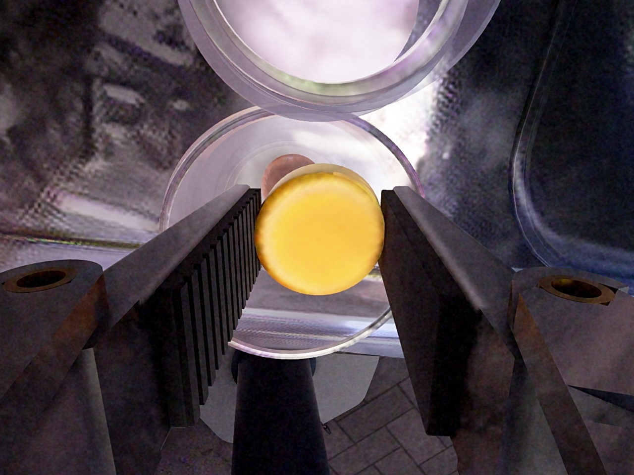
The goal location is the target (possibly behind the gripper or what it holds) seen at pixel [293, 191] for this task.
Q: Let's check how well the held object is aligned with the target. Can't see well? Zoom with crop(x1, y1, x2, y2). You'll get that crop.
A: crop(230, 110, 440, 320)
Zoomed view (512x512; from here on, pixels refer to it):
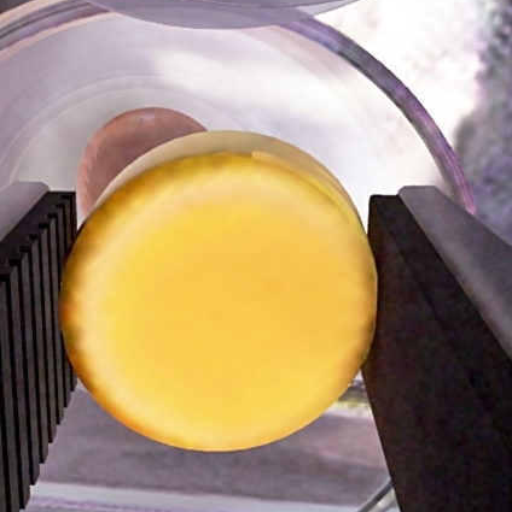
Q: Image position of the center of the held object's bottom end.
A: (221, 271)
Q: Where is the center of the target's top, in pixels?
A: (156, 197)
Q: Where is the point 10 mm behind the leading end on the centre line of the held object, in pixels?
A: (220, 301)
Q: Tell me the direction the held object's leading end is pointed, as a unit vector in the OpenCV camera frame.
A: [0.01, -0.34, 0.94]
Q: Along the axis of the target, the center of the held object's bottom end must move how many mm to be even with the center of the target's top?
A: Can't tell exactly from nearly end-on: about 34 to 51 mm. A side view would help.
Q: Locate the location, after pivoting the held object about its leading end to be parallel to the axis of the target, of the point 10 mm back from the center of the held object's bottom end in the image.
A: (235, 301)
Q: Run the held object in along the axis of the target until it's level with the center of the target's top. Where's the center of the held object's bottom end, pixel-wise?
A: (178, 179)
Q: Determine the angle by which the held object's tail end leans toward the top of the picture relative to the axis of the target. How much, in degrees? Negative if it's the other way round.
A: -0.1
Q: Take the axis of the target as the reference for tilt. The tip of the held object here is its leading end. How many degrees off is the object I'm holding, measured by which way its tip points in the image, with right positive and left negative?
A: 8.4°
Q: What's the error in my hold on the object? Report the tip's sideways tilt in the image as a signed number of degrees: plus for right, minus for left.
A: 8.4°
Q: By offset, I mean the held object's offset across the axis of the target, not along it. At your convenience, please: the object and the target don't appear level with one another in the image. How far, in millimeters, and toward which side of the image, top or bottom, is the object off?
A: Toward the top, 3 mm
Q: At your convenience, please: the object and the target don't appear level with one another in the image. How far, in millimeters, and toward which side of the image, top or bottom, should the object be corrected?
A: Toward the bottom, 3 mm
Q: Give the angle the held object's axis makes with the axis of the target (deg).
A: 8.4
